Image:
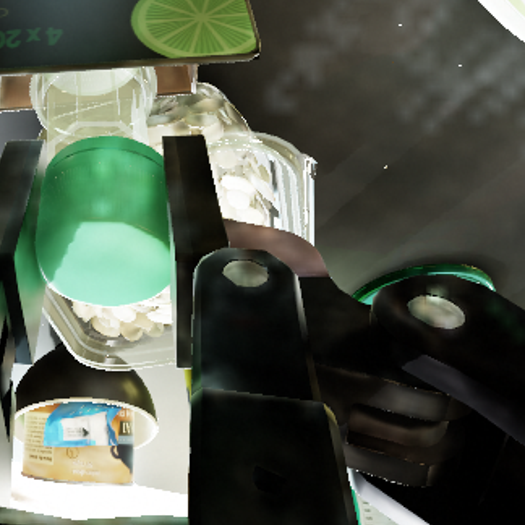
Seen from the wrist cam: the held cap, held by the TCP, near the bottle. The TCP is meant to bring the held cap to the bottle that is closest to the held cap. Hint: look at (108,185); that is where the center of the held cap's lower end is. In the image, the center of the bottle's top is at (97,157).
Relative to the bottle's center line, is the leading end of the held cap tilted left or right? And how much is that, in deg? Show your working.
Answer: Leading end at (108,185)
10 mm back along its center line: (106,223)
If it were straight, that would be at (111,227)
The difference has a component of 5.1 px left
At about 5.68 px/mm, that's 5.1 / 5.68 = 0.9 mm
Its rear end leans asin(0.9 / 10) = 5° that way, so its leading end points right
Answer: Right, 5°
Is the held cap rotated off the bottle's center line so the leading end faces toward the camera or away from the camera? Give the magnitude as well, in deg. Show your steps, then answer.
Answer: If it were straight, the held cap would be seen about 49° from end-on
It's seen about 44° from end-on
Its rear end leans 49 - 44 = 5° toward the camera, so its leading end points away from the camera
Answer: Away, 5°
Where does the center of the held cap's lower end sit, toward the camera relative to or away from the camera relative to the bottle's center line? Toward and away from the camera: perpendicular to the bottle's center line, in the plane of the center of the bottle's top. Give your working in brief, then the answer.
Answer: Leading end at (108,185), bottle at (97,157)
Gap along the axis ≈ 5.0 mm
Pushed straight on, it lands at (107,166)
Its miss has a component of 9.4 px away from the camera
Scale that way ≈ 3.57 px/mm
Offset = 9.4 / 3.57 = 2.6 mm
Answer: Away
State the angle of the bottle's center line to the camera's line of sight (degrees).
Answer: 46°
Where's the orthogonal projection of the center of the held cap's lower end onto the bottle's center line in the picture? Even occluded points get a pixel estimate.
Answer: (98,176)
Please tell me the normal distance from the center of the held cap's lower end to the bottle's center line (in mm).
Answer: 3.2 mm
